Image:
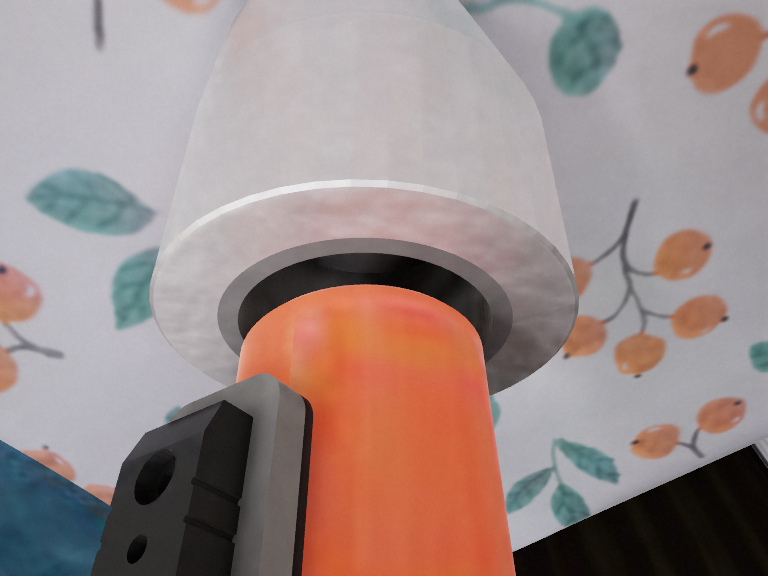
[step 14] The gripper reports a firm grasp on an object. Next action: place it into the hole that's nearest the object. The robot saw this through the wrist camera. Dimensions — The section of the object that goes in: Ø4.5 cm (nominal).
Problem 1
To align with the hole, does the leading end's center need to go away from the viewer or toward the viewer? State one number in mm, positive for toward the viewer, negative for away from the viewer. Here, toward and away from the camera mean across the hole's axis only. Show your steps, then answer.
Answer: Leading end at (361, 359), hole at (365, 331)
Gap along the axis ≈ 6.0 mm
Pushed straight in, it lands at (362, 332)
Its miss has a component of 0.6 px away from the viewer
Scale that way ≈ 2.75 px/mm
Offset = 0.6 / 2.75 = 0.2 mm
Answer: 0.2
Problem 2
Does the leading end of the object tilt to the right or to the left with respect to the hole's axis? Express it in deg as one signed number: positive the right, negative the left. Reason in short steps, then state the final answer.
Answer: Leading end at (361, 359)
30 mm back along its center line: (360, 520)
If it were straight, that would be at (357, 526)
The difference has a component of 3.7 px to the right
At about 6.4 px/mm, that's 3.7 / 6.4 = 0.6 mm
Its back end leans asin(0.6 / 30) = 1° that way, so its leading end points to the left
Answer: -1
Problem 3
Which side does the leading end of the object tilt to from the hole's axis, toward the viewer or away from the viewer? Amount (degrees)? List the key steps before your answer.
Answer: Leading end at (361, 359)
30 mm back along its center line: (360, 520)
If it were straight, that would be at (357, 526)
The difference has a component of 5.2 px toward the viewer
At about 1.79 px/mm, that's 5.2 / 1.79 = 2.9 mm
Its back end leans asin(2.9 / 30) = 6° that way, so its leading end points away from the viewer
Answer: 6° away
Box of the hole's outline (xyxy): [237, 253, 492, 388]
